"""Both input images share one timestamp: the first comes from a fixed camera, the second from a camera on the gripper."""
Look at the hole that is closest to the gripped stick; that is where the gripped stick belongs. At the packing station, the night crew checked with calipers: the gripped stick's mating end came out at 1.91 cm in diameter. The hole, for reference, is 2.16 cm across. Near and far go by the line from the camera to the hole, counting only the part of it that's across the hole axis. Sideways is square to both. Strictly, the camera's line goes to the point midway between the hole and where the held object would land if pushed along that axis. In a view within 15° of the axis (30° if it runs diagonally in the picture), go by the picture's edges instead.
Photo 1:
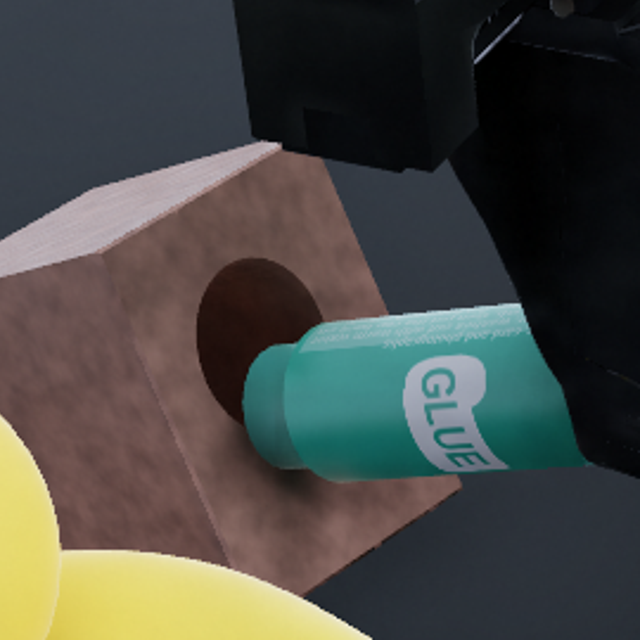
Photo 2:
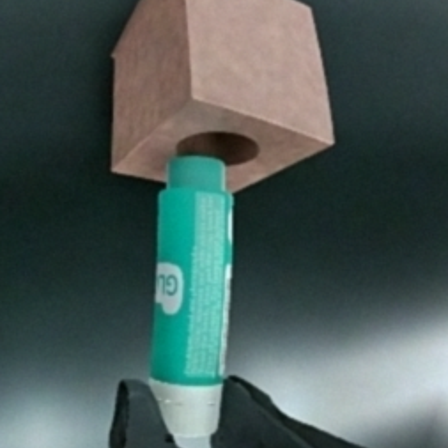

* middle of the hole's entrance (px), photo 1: (263, 345)
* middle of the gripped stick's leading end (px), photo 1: (284, 406)
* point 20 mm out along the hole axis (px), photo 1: (377, 319)
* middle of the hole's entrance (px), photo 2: (217, 150)
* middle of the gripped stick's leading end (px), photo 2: (195, 164)
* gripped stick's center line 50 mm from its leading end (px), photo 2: (188, 357)
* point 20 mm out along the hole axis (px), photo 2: (218, 227)
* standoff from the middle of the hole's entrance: 1.8 mm
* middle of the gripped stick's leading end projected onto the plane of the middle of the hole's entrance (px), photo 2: (195, 157)
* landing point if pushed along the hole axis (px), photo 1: (274, 408)
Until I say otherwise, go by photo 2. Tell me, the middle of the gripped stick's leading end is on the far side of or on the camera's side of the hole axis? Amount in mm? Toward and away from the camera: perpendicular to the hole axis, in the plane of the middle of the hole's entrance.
far side, 5.1 mm
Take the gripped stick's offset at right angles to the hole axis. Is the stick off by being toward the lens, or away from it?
Away from the lens, 5.1 mm.
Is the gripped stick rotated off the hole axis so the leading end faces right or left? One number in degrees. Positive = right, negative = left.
0
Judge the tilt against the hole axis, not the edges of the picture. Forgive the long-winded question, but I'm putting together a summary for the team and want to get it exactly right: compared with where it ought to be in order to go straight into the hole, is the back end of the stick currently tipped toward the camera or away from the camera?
Away
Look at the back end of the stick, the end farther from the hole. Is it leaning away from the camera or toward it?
Away
